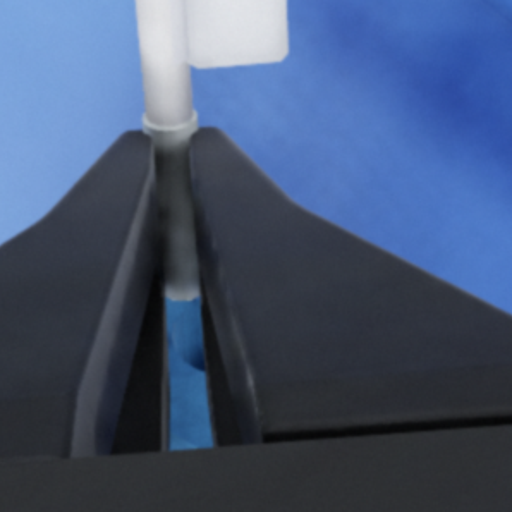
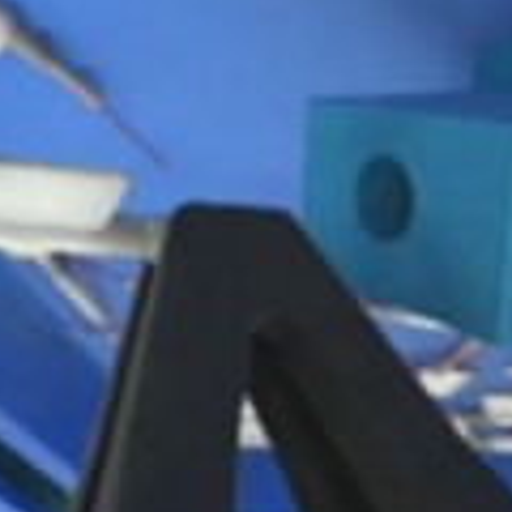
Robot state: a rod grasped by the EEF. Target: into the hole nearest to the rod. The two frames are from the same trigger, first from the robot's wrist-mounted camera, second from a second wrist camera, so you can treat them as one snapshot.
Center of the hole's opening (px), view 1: (224, 333)
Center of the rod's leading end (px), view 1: (183, 287)
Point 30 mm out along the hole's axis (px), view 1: (213, 131)
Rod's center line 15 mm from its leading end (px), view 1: (173, 161)
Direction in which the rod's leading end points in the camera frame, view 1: [0.03, 0.85, 0.53]
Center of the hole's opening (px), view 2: (383, 198)
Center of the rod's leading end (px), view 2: (302, 248)
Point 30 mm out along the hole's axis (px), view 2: (171, 224)
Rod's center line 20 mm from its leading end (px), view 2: (145, 236)
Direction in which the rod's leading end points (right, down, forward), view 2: [0.89, 0.04, 0.45]
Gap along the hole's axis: 12 mm
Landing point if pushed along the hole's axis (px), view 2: (377, 237)
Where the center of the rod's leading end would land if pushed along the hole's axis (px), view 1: (189, 360)
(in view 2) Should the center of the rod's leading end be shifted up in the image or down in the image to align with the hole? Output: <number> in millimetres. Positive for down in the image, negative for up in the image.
-5
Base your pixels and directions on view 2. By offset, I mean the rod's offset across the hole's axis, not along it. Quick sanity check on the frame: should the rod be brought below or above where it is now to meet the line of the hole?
Above
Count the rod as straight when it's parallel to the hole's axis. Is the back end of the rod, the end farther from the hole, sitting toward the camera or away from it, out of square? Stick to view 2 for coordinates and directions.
Away from it
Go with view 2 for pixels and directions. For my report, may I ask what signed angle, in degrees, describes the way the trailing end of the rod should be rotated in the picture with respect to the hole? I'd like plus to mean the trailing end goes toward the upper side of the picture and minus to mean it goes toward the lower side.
-12°
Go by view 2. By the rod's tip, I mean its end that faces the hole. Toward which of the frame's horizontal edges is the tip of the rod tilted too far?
Toward the bottom edge
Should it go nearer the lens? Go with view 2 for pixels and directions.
Yes
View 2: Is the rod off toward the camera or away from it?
away
